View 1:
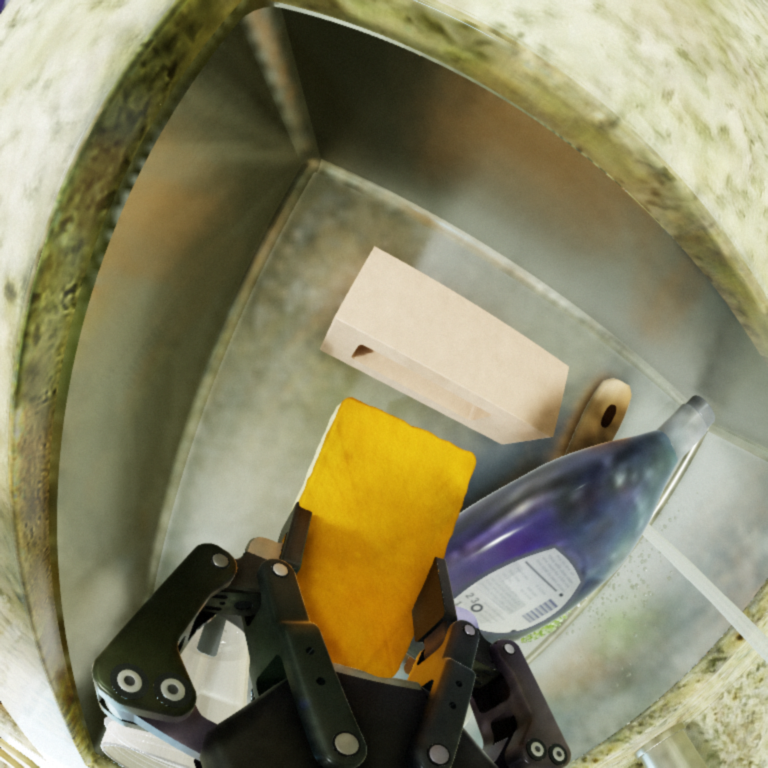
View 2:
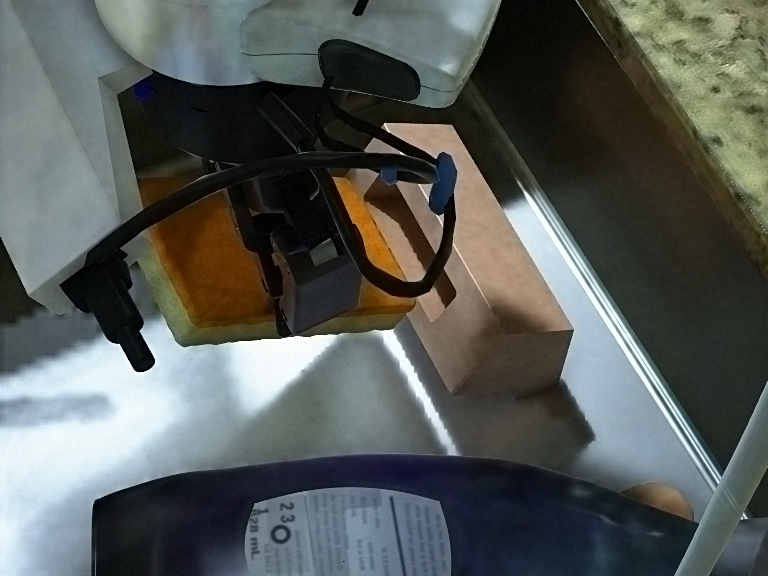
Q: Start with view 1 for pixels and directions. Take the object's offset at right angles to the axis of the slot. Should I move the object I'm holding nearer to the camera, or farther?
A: I should move it nearer.
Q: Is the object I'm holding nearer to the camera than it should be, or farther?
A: It's farther than it should be.
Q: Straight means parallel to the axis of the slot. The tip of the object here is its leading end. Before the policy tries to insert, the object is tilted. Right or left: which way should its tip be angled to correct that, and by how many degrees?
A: Right, 2 degrees
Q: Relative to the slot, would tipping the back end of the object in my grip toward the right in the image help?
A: No
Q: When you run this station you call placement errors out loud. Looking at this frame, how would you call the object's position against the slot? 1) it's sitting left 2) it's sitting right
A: 2
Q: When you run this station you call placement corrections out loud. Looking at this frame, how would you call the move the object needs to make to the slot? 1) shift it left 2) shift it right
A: 1
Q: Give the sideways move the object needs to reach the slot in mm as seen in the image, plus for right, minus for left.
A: -2.5 mm
